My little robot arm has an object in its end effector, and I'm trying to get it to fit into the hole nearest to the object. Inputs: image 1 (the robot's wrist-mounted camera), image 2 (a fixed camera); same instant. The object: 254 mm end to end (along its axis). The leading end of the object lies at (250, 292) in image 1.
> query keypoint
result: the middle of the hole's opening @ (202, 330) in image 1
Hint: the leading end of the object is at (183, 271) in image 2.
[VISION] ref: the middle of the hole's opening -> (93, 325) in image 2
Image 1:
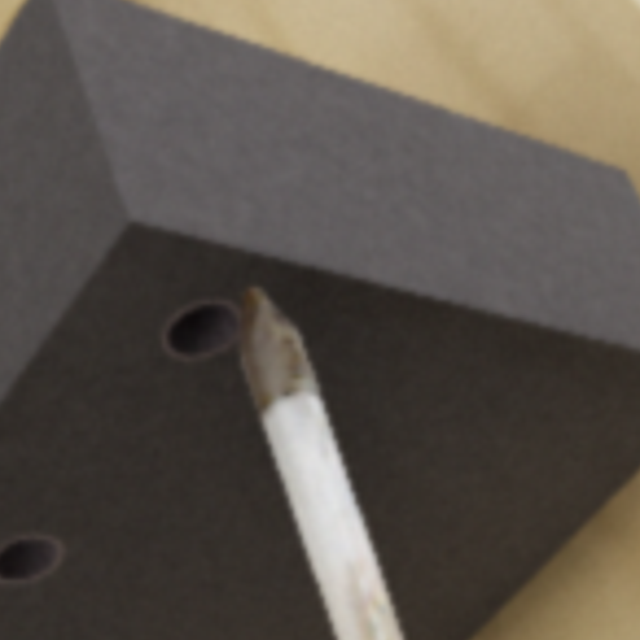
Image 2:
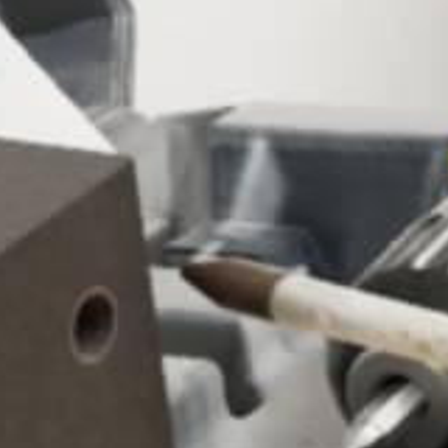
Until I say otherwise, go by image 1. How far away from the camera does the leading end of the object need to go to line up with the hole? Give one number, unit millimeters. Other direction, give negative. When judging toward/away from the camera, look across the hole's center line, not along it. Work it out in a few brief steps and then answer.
Image 1: leading end at (250, 292), hole at (202, 330)
Image 2: leading end at (183, 271), hole at (93, 325)
Let g be the gap along the axis, d the offset away from image 1's camera, and s the offset to the right in image 1
s ≈ 5.1 mm
In image 1 it looks -1.8 mm out along the axis: 0.77 g + 0.64 d - 0.01 s = -1.8
In image 2 it looks -6.6 mm across the axis (down is positive): 0.96 d + 0.28 s = -6.6
Solving: g = 4.7 mm, d = -8.4 mm
Final answer: 8.4
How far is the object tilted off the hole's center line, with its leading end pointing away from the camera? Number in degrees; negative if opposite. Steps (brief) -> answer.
Leading end at (250, 292)
30 mm back along its center line: (357, 581)
If it were straight, that would be at (355, 566)
The difference has a component of 16.0 px farther from the camera
At about 6.59 px/mm, that's 16.0 / 6.59 = 2.4 mm
Its back end leans asin(2.4 / 30) = 5° that way, so its leading end points closer to the camera
Final answer: -5
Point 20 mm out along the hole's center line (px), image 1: (263, 500)
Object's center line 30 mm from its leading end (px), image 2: (433, 332)
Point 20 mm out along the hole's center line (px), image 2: (264, 351)
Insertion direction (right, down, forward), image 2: [-0.83, -0.14, 0.54]
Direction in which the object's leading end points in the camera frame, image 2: [-0.80, -0.21, 0.56]
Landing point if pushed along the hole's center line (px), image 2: (144, 265)
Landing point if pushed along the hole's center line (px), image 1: (236, 254)
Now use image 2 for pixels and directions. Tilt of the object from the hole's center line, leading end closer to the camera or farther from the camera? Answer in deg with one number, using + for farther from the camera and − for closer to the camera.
2
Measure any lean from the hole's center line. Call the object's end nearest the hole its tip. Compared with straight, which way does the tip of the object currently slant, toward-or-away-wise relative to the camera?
Away from the camera
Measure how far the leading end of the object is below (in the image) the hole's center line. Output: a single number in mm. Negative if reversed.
-6.6
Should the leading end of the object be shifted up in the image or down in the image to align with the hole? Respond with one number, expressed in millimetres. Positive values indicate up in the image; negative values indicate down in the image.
-6.6
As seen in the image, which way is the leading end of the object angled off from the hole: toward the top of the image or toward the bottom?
top
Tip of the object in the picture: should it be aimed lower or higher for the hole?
lower
